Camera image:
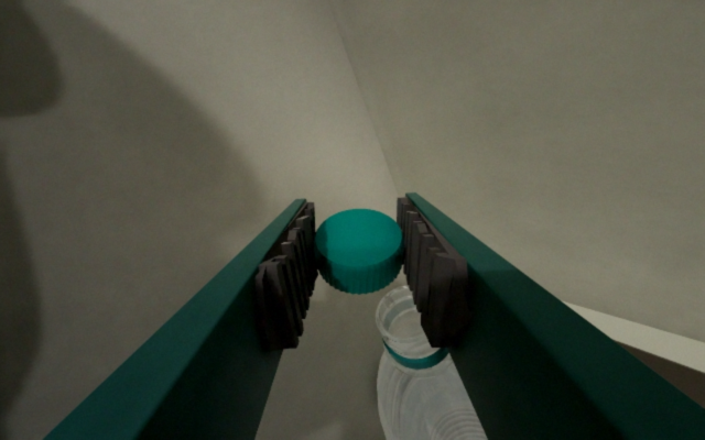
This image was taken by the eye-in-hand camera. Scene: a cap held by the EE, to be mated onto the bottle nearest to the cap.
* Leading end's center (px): (359, 256)
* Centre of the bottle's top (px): (406, 308)
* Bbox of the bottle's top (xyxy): [374, 283, 441, 341]
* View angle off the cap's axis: 42°
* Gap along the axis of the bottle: 30 mm
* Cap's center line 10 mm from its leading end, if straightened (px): (348, 235)
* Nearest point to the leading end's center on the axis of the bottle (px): (380, 251)
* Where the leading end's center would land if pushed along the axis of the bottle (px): (386, 310)
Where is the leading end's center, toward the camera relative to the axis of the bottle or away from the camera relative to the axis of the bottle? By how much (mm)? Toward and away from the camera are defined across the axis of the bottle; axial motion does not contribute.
3 mm away
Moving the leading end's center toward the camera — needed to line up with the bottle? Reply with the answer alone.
Yes
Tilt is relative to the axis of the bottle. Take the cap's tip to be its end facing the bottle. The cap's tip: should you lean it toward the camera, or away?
toward
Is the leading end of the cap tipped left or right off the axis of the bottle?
Left
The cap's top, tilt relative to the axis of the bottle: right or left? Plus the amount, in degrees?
17° right
